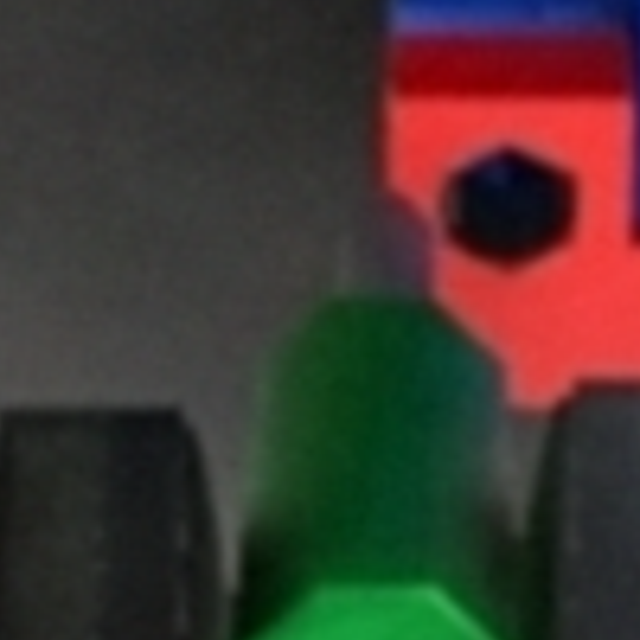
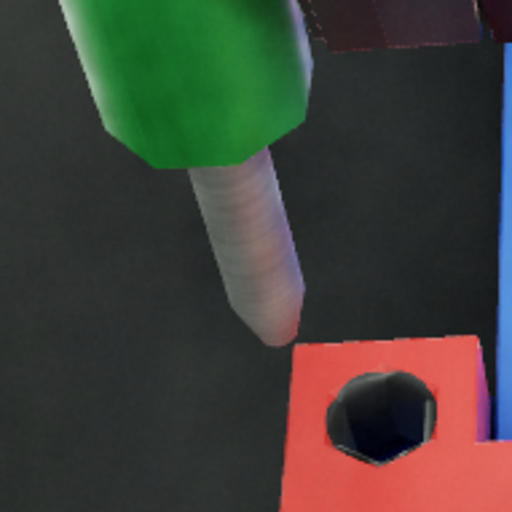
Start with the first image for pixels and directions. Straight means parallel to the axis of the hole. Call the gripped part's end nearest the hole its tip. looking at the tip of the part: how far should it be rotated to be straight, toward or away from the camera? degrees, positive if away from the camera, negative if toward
-3.8°

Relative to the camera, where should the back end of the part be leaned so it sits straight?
Away from the camera

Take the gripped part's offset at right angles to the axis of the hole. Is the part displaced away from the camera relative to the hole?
No

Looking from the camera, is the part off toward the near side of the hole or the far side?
Near side

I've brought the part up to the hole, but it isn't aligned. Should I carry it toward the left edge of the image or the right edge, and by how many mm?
The right edge, 7.6 mm

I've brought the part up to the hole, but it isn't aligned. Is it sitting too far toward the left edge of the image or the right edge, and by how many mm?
The left edge, 7.6 mm

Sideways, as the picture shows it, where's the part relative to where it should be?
Too far left
